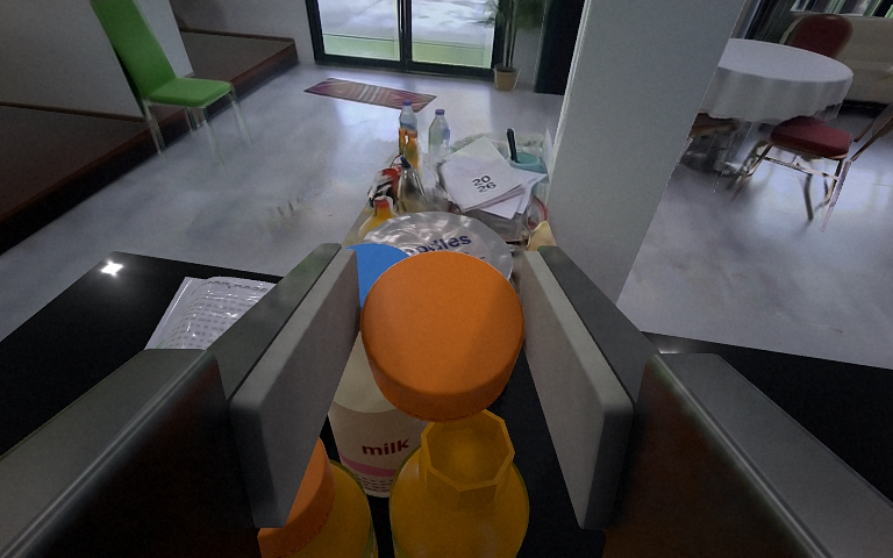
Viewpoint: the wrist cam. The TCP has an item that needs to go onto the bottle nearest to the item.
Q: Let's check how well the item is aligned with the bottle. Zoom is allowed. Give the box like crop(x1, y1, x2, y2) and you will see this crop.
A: crop(240, 168, 630, 558)
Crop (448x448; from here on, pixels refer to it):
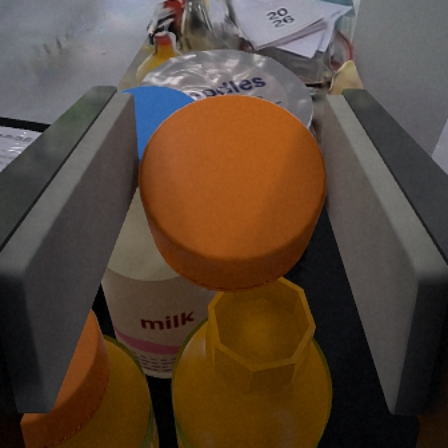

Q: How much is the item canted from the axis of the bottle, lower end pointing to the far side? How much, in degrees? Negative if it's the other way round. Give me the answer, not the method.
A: 16

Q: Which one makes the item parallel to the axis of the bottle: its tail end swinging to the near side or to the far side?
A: far side

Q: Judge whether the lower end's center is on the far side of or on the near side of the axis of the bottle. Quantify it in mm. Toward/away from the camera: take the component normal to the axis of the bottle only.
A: 1.1 mm to the far side

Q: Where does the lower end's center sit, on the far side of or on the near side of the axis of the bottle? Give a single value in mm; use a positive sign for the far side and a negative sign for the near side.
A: 1.1
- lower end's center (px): (231, 209)
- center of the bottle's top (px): (261, 316)
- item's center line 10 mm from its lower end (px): (232, 187)
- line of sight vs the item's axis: 23°
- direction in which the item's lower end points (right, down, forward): [-0.03, 0.53, 0.84]

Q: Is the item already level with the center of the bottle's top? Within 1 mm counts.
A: no
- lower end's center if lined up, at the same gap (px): (275, 218)
